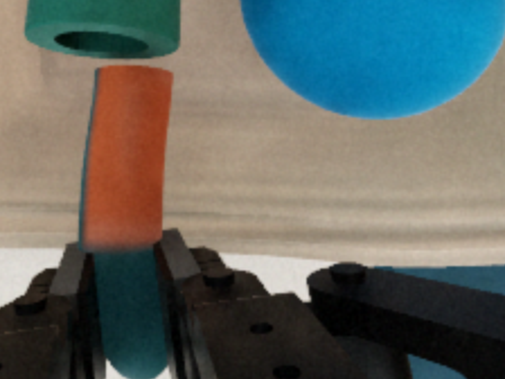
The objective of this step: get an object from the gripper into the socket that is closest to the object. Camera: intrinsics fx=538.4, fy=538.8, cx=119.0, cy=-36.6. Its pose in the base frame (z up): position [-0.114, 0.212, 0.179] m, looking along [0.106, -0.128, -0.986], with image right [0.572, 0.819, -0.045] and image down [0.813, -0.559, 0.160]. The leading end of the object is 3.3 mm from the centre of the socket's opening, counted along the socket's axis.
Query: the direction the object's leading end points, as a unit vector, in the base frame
[-0.70, 0.53, -0.49]

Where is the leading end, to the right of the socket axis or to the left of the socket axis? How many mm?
Right, 8 mm

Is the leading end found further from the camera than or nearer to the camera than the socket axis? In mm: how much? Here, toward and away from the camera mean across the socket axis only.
Can't tell exactly from this view: probably between 9 mm further and 19 mm further. I'd look again from closer, or from another side.

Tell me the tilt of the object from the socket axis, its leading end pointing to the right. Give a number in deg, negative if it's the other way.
-1

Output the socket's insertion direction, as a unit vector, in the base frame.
[-0.68, 0.53, -0.51]

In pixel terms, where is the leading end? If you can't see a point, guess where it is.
(134, 71)

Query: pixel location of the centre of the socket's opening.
(101, 43)

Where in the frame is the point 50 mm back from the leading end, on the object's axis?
(123, 312)

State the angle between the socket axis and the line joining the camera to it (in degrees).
77 degrees

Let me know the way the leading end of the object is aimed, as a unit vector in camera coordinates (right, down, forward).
[0.06, -0.94, 0.34]

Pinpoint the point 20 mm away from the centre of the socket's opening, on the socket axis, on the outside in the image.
(93, 138)

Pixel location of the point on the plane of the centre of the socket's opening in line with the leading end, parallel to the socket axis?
(135, 57)

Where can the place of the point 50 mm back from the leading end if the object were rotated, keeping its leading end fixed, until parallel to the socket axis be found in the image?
(119, 313)
